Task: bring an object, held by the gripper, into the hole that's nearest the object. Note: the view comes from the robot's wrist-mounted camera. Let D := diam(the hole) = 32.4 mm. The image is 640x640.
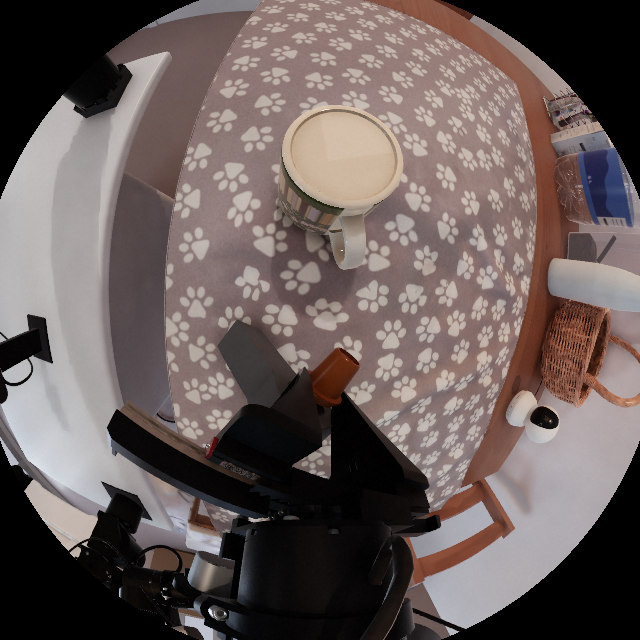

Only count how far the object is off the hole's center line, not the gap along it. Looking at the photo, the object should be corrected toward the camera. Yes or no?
No
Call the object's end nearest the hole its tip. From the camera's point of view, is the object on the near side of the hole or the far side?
The near side.
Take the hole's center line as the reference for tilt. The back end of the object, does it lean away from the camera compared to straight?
No
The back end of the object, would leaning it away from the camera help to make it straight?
Yes
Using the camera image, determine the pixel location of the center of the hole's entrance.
(306, 397)
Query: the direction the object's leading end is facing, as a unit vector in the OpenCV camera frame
[-0.61, 0.78, 0.16]
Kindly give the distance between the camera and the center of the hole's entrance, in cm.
16.1 cm
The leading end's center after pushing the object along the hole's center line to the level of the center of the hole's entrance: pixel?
(308, 402)
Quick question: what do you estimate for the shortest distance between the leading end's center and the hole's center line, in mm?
4.7 mm
